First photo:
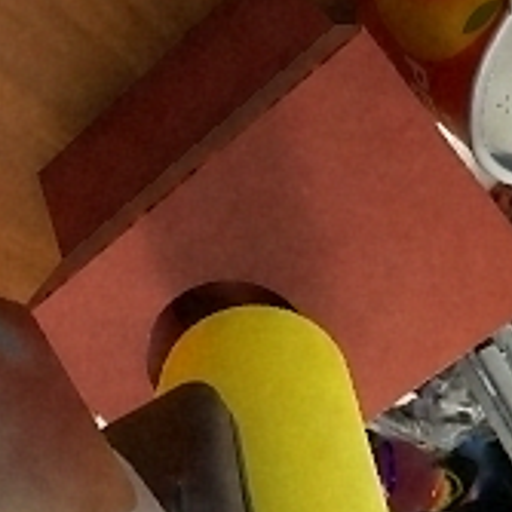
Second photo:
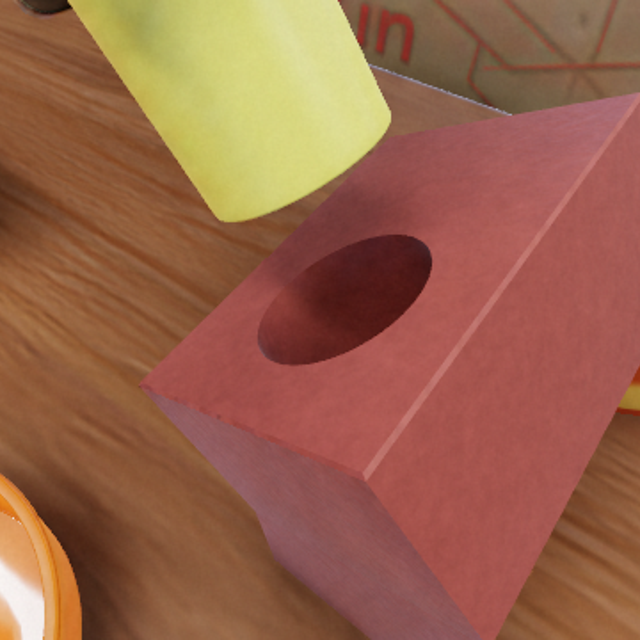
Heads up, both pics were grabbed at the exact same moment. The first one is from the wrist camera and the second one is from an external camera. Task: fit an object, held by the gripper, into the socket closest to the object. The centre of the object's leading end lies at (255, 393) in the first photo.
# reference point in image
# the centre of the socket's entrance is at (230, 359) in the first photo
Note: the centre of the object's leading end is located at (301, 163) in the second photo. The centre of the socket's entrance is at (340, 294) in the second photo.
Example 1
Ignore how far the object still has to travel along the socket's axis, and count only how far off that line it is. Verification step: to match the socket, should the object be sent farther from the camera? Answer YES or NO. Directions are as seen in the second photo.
NO

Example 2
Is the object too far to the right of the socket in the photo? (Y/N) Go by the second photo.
Y
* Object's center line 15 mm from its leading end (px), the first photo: (255, 446)
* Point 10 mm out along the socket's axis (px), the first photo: (228, 385)
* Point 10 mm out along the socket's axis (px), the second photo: (310, 245)
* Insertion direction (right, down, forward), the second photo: [0.46, 0.73, 0.50]
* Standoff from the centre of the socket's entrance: 20.3 mm
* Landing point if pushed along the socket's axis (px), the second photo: (362, 269)
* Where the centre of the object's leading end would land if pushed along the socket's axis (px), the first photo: (254, 338)
